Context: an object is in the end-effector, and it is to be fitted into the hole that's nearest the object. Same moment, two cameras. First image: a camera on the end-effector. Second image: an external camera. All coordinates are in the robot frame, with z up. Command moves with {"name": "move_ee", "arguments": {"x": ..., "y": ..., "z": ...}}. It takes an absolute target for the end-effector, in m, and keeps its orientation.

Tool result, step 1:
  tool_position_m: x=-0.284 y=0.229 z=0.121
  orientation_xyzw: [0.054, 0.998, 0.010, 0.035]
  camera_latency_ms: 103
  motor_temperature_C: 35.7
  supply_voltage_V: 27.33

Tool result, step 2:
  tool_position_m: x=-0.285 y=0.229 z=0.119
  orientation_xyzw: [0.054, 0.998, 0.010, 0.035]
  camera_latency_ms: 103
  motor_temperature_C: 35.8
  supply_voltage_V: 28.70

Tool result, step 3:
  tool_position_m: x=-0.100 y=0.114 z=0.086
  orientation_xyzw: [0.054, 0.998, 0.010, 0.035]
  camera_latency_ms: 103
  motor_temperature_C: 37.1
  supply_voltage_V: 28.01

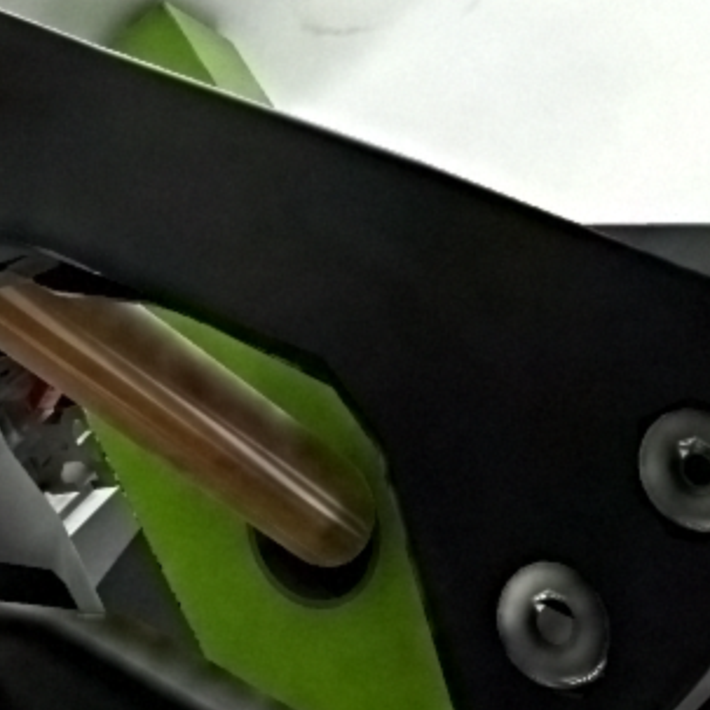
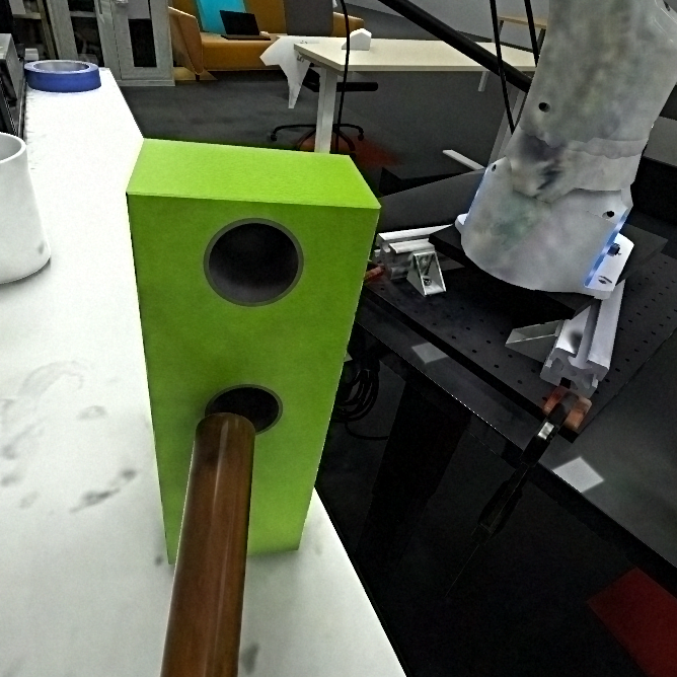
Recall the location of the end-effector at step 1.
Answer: x=-0.284 y=0.229 z=0.121
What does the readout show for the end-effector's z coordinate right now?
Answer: 0.086 m
